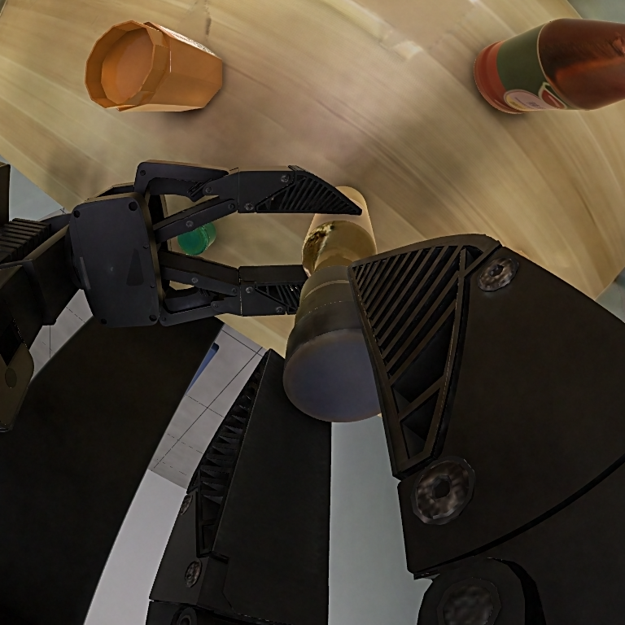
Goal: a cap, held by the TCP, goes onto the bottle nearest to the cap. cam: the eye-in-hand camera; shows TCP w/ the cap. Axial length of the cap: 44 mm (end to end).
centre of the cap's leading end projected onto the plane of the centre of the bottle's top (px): [339, 257]
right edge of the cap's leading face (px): [371, 299]
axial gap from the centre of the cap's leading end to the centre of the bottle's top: 38.7 mm
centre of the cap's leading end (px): [336, 298]
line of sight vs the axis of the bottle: 27°
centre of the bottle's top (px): [337, 280]
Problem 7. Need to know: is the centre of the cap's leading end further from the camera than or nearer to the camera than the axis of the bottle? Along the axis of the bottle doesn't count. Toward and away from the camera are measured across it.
nearer
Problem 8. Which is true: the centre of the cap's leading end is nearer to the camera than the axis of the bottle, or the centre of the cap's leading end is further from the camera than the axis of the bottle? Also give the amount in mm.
12.2 mm nearer
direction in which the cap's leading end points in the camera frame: [-0.01, -0.51, 0.86]
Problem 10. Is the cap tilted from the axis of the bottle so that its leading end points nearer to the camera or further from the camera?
further
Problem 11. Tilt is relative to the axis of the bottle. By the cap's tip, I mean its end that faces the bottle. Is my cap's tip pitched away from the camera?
Yes.
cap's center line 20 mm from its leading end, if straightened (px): [333, 330]
